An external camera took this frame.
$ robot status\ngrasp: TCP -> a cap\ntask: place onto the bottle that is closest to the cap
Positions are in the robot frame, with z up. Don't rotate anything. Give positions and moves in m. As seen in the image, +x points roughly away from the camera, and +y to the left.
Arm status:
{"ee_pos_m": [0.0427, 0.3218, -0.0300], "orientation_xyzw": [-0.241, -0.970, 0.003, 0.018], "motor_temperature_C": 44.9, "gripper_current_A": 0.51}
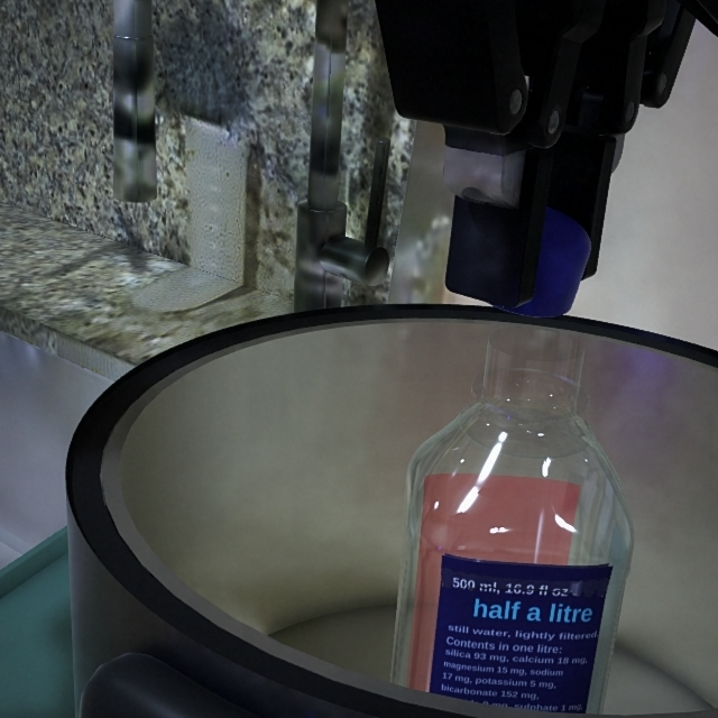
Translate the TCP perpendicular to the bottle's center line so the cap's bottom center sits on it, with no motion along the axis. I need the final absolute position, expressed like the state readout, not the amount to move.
[0.0427, 0.3143, -0.0300]
